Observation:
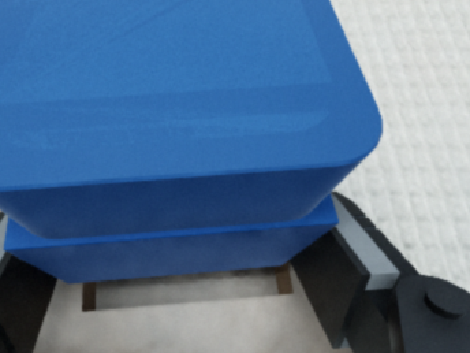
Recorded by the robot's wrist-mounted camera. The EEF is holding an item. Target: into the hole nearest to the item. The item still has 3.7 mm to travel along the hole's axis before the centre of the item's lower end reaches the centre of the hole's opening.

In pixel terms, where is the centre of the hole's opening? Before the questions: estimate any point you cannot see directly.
(180, 202)
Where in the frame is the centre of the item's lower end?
(168, 178)
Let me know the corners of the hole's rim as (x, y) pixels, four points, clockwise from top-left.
(87, 127), (257, 114), (294, 293), (81, 311)
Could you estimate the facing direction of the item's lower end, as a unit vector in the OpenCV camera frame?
[0.00, 0.44, 0.90]
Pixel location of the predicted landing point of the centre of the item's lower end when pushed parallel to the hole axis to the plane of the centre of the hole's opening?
(169, 183)
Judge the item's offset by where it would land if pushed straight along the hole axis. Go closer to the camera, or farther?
Closer.
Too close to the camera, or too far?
Too far.
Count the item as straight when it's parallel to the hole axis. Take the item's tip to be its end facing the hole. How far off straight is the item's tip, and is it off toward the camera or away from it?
4°, toward the camera
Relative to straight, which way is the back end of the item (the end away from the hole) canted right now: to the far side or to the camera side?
Far side
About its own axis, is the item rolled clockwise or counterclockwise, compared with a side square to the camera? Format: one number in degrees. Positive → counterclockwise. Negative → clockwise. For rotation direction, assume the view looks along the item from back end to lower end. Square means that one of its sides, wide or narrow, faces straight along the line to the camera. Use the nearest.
1
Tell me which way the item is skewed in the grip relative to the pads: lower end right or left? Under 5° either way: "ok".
ok
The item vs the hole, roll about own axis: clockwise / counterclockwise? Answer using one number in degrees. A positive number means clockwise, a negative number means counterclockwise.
0
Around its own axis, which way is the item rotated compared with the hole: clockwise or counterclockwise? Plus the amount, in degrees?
0°
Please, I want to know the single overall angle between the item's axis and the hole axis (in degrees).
4
